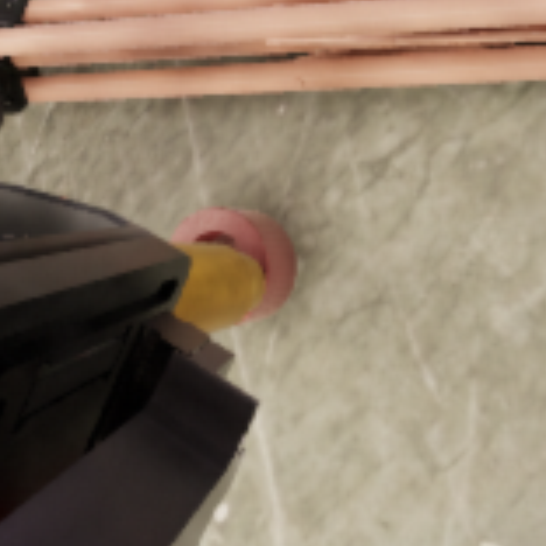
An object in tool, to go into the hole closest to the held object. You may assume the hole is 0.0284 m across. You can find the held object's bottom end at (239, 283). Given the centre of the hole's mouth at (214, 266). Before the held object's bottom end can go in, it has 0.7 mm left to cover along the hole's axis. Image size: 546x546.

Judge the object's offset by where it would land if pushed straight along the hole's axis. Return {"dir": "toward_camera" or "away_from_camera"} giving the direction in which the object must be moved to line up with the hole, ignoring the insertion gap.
{"dir": "away_from_camera"}
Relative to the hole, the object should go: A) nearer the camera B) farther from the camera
B
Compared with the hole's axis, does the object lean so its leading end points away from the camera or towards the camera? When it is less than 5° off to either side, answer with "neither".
neither
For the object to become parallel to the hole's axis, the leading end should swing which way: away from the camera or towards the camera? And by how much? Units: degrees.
0°
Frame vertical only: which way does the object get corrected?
Toward the top
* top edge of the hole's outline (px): (211, 231)
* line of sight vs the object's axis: 25°
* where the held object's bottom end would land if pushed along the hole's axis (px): (240, 282)
